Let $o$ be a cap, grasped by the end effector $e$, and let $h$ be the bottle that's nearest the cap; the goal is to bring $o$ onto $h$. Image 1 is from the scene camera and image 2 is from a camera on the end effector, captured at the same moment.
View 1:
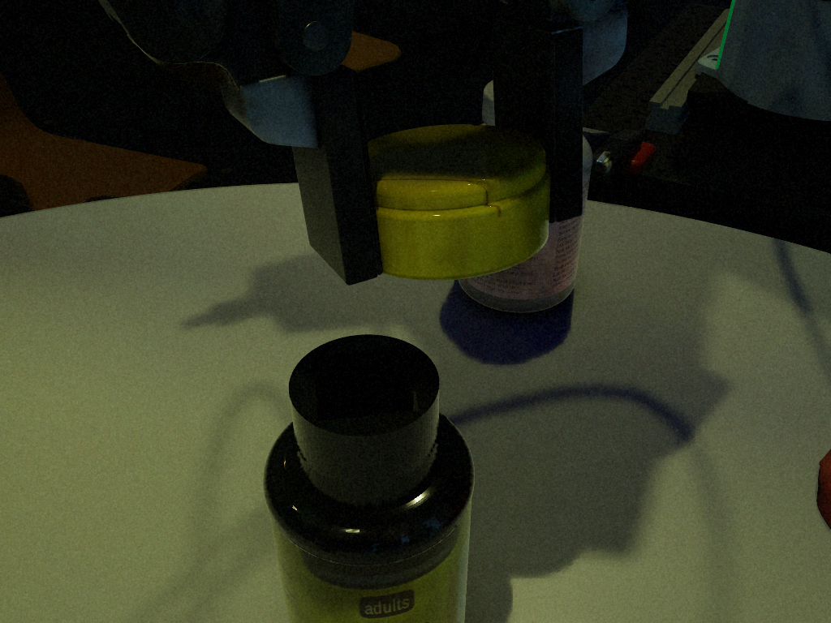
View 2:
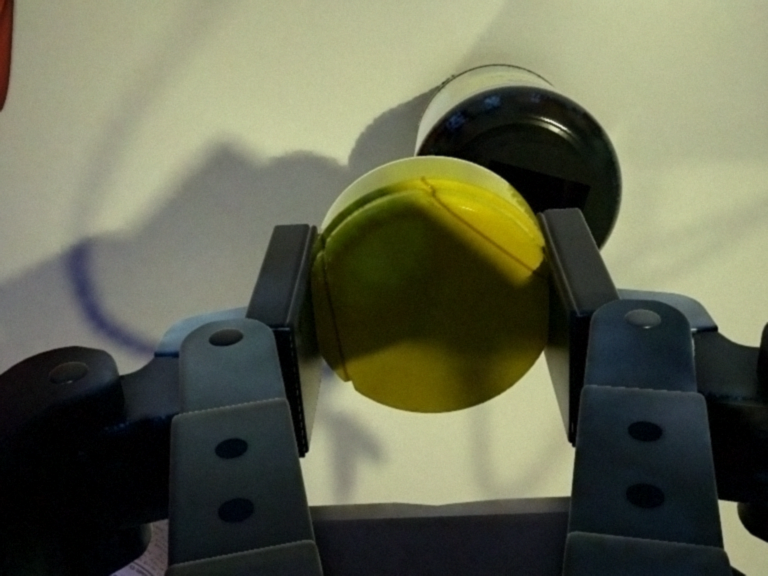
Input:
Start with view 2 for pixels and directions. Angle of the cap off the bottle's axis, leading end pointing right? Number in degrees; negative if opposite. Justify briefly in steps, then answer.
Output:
Leading end at (429, 266)
10 mm back along its center line: (430, 292)
If it were straight, that would be at (429, 283)
The difference has a component of 1.1 px right
At about 6.18 px/mm, that's 1.1 / 6.18 = 0.2 mm
Its back end leans asin(0.2 / 10) = 1° that way, so its leading end points left
Final answer: -1
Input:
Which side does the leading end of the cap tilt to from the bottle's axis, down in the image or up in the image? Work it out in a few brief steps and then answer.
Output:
Leading end at (429, 266)
10 mm back along its center line: (430, 292)
If it were straight, that would be at (429, 283)
The difference has a component of 9.6 px down in the image
At about 5.88 px/mm, that's 9.6 / 5.88 = 1.6 mm
Its back end leans asin(1.6 / 10) = 9° that way, so its leading end points up in the image
Final answer: Up
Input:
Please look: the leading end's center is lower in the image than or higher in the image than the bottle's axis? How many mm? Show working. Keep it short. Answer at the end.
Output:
Leading end at (429, 266), bottle at (525, 222)
Gap along the axis ≈ 32.2 mm
Pushed straight on, it lands at (431, 222)
Its miss has a component of 1.4 px down in the image
Scale that way ≈ 4.75 px/mm
Offset = 1.4 / 4.75 = 0.3 mm
Final answer: Lower, 0.3 mm
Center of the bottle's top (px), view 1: (363, 381)
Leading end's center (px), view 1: (447, 235)
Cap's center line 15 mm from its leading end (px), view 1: (442, 163)
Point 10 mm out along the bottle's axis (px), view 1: (361, 345)
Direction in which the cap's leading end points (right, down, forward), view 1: [0.08, 0.87, 0.48]
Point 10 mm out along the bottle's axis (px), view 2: (530, 234)
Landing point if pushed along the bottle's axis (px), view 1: (444, 357)
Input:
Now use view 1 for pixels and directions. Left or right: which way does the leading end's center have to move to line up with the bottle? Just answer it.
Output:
Left
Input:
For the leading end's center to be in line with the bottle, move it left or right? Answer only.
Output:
Left
